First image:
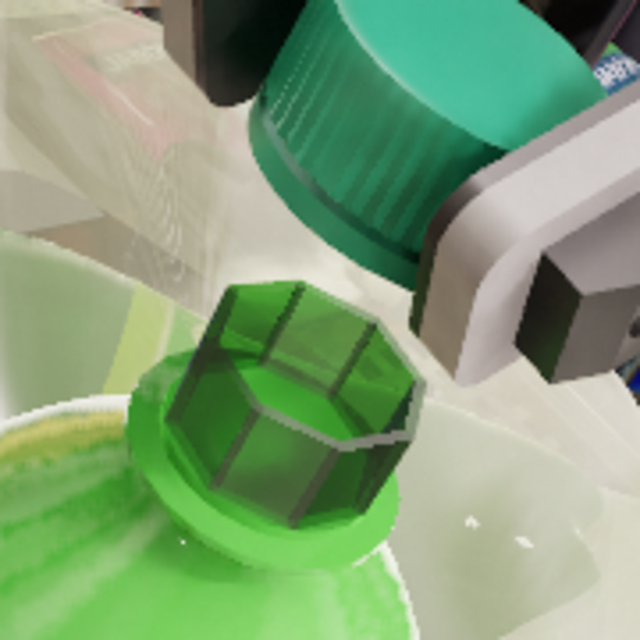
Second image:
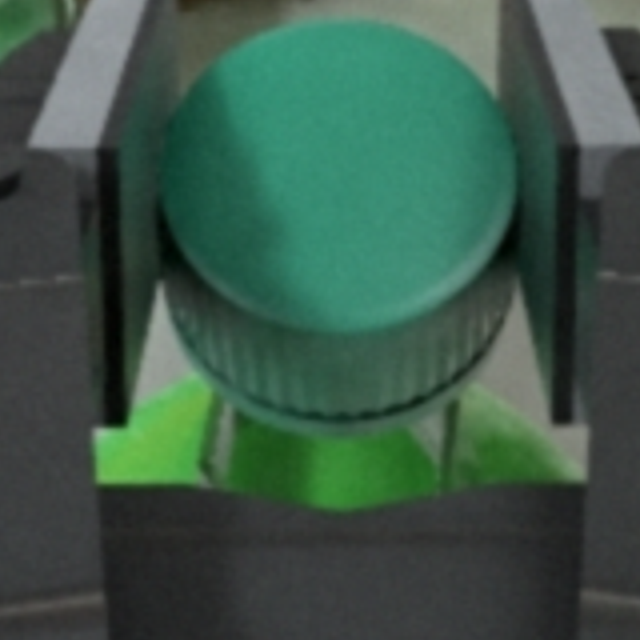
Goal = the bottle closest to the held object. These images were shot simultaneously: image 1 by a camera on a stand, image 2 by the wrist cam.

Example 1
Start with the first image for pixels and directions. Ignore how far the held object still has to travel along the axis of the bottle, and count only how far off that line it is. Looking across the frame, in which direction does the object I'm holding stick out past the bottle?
To the left.

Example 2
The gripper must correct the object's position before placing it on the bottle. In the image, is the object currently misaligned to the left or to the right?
To the left

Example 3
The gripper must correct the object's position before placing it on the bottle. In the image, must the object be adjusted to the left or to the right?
To the right

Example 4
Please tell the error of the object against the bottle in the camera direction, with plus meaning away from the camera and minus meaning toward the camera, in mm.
-2.4 mm

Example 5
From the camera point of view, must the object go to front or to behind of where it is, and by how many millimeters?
To behind, 2.4 mm

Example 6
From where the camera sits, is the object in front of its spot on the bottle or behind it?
in front

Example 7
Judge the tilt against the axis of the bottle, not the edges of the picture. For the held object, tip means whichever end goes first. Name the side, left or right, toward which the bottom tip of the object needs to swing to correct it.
right

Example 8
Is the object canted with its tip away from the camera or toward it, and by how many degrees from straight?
Tip toward the camera, 1.6°
